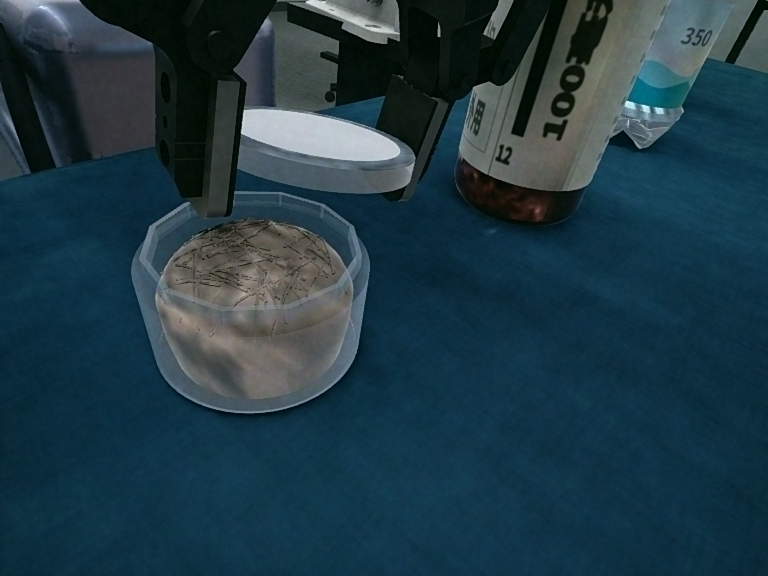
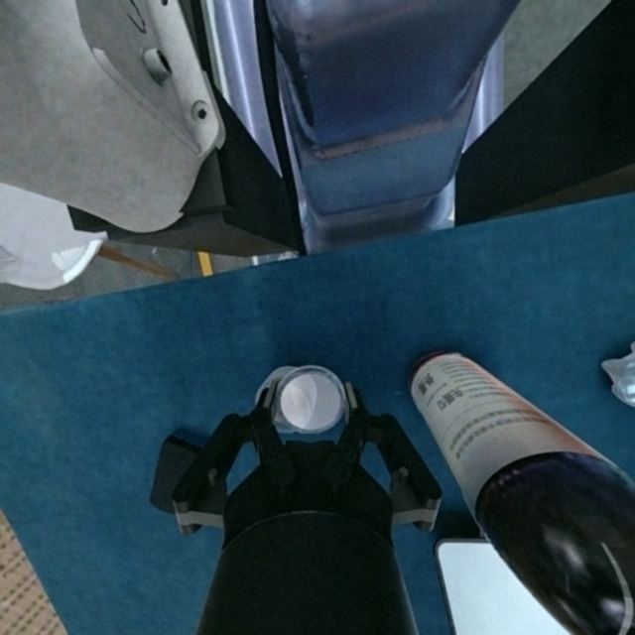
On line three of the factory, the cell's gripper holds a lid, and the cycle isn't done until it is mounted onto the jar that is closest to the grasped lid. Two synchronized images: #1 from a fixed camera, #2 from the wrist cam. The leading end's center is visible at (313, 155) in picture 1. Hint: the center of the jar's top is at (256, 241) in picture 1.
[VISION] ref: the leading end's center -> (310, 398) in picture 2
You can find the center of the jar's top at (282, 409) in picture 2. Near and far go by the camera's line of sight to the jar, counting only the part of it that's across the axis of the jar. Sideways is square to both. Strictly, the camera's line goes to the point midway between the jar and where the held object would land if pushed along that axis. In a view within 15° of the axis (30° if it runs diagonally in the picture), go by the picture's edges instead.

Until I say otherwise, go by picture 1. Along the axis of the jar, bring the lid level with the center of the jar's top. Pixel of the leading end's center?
(312, 184)
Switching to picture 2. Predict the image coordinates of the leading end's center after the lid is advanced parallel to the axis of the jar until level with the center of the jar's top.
(312, 392)
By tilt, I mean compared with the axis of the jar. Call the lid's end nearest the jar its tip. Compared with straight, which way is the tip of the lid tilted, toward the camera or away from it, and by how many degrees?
Away from the camera, 7°
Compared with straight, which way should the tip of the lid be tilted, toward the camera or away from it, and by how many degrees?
Toward the camera, 7°
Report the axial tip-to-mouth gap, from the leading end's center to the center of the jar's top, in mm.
10 mm
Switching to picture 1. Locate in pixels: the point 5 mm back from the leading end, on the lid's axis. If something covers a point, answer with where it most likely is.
(315, 139)
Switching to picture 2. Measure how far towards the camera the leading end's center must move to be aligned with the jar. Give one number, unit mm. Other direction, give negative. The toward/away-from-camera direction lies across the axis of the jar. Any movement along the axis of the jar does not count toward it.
-30
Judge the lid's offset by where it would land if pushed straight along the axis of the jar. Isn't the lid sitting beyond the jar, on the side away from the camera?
No
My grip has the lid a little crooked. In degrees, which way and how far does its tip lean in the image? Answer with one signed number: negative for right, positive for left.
7°
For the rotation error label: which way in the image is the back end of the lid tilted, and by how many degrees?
Right, 7°
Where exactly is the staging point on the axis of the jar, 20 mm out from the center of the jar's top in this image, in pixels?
(275, 422)
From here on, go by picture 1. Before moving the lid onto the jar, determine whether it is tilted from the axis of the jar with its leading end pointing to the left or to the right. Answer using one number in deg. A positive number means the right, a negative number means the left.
-6
